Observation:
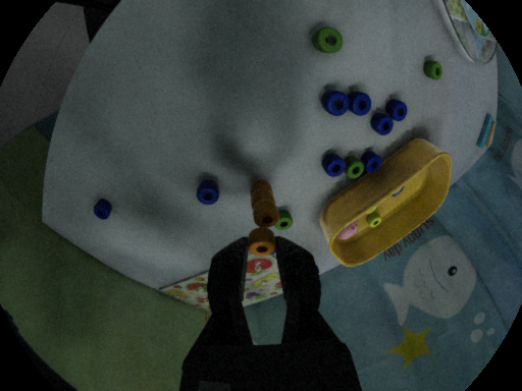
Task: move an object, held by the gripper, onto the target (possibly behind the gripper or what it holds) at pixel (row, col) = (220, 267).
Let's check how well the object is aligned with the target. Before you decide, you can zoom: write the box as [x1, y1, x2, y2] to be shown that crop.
[200, 170, 310, 280]
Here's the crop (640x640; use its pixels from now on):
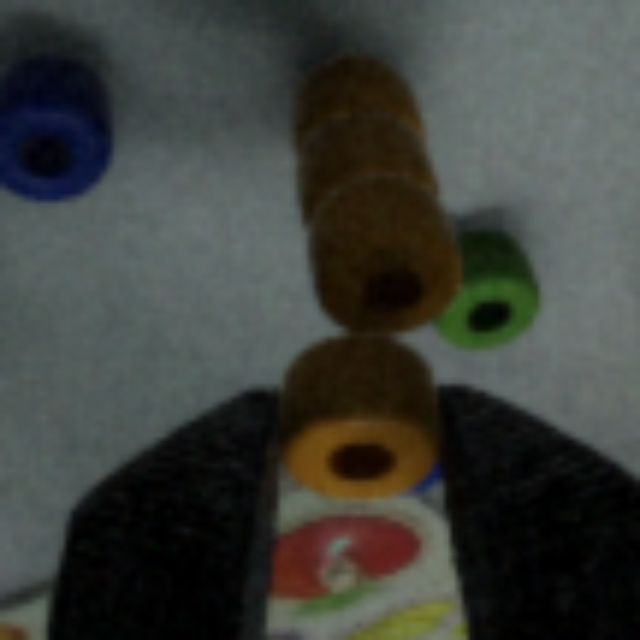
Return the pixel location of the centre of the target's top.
(391, 293)
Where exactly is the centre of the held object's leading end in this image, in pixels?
(357, 376)
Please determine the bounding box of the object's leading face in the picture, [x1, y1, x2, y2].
[285, 328, 431, 420]
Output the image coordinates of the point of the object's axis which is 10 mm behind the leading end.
(359, 420)
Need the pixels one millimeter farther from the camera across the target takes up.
3.7
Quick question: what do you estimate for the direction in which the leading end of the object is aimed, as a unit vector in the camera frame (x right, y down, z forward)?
[-0.03, -0.63, 0.77]
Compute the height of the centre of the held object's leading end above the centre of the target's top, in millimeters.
11.4
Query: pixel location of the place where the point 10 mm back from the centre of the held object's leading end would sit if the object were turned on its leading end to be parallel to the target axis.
(366, 420)
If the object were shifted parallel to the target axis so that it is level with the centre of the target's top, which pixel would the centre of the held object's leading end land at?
(348, 330)
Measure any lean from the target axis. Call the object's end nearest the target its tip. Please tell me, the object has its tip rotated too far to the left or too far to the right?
Too far to the right.
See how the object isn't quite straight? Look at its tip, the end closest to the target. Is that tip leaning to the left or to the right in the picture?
Right
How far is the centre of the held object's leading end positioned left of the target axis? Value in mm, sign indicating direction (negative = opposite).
9.3
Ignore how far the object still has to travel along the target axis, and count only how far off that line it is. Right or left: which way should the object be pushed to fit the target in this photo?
It should be pushed to the right.
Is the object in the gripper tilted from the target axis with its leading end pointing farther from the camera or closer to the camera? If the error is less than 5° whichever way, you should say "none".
none
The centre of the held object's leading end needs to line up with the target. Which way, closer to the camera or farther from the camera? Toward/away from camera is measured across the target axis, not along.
Closer
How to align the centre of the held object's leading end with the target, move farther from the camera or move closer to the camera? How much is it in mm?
7.5 mm closer
